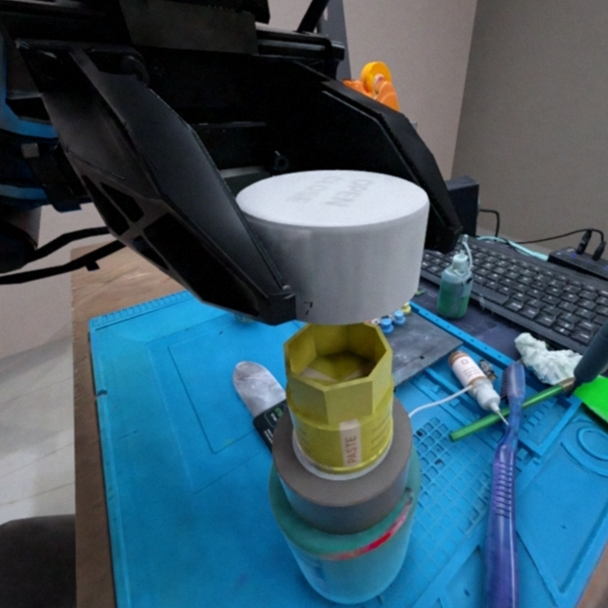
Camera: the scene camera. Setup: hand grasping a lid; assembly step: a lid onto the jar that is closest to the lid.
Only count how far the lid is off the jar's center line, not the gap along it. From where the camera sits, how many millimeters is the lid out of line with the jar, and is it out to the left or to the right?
2.0 mm, to the right
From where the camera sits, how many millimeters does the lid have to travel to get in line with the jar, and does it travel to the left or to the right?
2.0 mm, to the left
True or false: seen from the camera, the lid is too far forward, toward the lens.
True
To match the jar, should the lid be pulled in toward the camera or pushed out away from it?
Pushed out
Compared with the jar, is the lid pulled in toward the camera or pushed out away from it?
Pulled in
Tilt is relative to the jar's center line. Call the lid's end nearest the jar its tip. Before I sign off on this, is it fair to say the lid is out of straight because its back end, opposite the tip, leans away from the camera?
No
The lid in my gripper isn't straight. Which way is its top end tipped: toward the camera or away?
Toward the camera.
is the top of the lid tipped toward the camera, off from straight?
yes
